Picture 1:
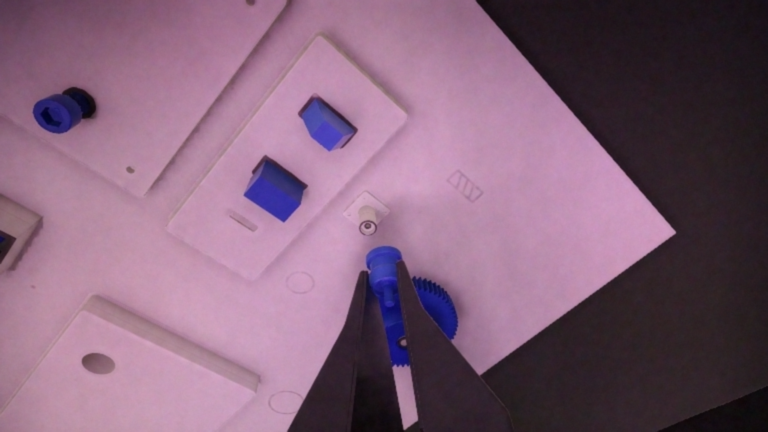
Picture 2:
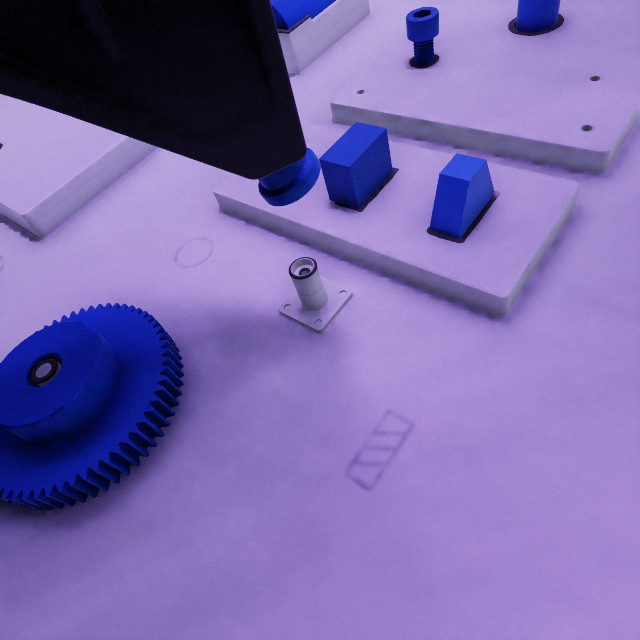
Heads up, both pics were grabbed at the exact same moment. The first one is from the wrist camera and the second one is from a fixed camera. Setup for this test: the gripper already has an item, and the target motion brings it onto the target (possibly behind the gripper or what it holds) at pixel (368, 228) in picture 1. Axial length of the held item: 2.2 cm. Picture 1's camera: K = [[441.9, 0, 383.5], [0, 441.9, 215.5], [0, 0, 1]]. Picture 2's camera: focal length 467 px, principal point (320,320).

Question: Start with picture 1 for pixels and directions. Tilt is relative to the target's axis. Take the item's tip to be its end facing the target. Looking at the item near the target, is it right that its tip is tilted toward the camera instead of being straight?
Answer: Yes
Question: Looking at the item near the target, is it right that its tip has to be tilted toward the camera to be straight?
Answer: No
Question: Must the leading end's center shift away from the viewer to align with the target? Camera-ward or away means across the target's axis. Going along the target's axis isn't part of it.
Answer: yes
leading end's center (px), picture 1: (383,256)
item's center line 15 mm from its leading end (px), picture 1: (387,287)
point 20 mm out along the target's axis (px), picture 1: (370,252)
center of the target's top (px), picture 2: (302,267)
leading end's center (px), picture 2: (293,181)
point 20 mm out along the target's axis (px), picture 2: (282,212)
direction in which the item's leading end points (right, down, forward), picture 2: [0.49, 0.48, 0.73]
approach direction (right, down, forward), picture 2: [0.22, 0.59, 0.77]
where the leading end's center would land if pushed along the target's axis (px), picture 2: (323,275)
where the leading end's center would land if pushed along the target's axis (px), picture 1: (378,217)
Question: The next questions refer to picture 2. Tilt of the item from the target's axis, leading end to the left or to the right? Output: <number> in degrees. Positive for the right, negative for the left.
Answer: 17
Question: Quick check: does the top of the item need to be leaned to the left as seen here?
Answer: No.
